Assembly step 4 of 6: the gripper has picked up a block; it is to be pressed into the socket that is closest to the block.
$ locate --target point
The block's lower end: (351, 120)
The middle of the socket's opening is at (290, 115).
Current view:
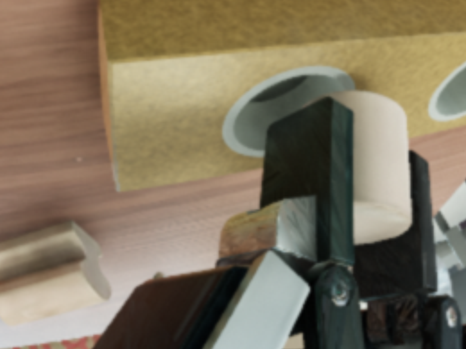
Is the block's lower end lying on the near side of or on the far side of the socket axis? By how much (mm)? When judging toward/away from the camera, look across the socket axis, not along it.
far side, 5 mm
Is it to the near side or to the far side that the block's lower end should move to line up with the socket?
near side
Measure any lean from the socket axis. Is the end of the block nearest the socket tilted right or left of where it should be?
right
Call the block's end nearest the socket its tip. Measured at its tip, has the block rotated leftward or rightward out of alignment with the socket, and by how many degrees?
Rightward, 24.3°
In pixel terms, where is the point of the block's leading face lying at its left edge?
(299, 126)
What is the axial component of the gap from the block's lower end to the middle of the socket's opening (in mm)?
7 mm
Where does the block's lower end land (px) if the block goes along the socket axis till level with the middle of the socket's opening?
(341, 101)
